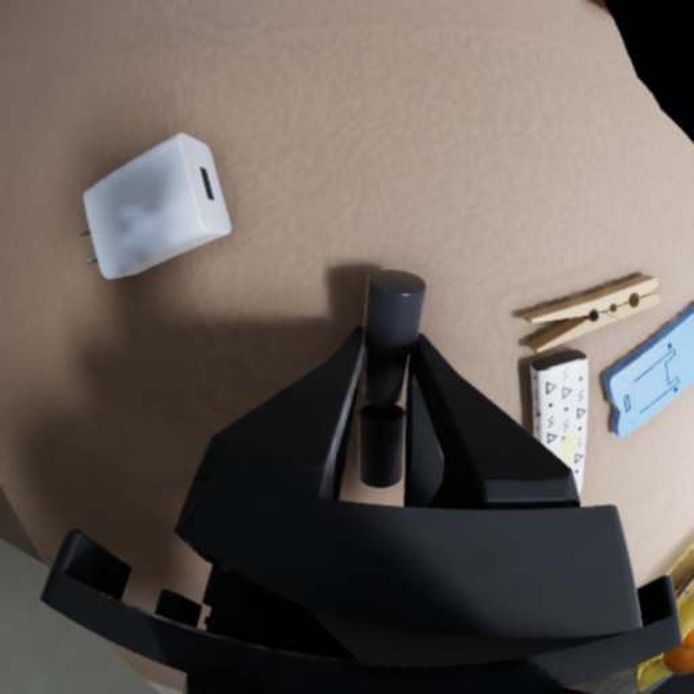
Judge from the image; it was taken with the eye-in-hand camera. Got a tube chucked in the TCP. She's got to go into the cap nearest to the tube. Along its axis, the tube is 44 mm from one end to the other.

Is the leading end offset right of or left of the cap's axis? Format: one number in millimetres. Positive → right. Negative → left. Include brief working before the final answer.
Leading end at [382, 393], cap at [381, 411]
Gap along the axis ≈ 7.3 mm
Pushed straight in, it lands at [382, 411]
Its miss has a component of 0.6 px right
Scale that way ≈ 2.73 px/mm
Offset = 0.6 / 2.73 = 0.2 mm
So: 0.2

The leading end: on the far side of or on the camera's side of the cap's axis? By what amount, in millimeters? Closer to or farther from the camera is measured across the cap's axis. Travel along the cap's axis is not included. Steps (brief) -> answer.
Leading end at [382, 393], cap at [381, 411]
Gap along the axis ≈ 7.3 mm
Pushed straight in, it lands at [382, 411]
Its miss has a component of 0.1 px towards the camera
Scale that way ≈ 1.22 px/mm
Offset = 0.1 / 1.22 = 0.1 mm
So: Camera's side, 0.1 mm

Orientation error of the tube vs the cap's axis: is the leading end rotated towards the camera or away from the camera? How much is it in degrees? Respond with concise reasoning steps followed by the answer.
If it were straight, the tube would be seen about 66° from end-on
It's seen about 49° from end-on
Its back end leans 66 - 49 = 17° towards the camera, so its leading end points away from the camera
So: Away, 17°

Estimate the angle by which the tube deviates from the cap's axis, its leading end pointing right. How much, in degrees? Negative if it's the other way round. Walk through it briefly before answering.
Leading end at [382, 393]
30 mm back along its center line: [392, 320]
If it were straight, that would be at [382, 310]
The difference has a component of 9.7 px right
At about 3.1 px/mm, that's 9.7 / 3.1 = 3.1 mm
Its back end leans asin(3.1 / 30) = 6° that way, so its leading end points left
So: -6

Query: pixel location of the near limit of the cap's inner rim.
[381, 421]

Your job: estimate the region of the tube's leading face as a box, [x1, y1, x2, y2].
[363, 381, 401, 406]

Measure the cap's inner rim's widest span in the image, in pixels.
42 px

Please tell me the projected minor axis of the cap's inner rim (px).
19 px

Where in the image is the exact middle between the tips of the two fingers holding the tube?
[387, 344]

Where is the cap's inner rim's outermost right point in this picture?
[402, 411]

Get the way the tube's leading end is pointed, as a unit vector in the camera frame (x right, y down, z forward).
[-0.05, 0.83, 0.56]

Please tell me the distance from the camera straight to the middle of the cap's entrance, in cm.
13.2 cm

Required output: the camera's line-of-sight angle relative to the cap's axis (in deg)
63°

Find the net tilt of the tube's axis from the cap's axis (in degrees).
18°
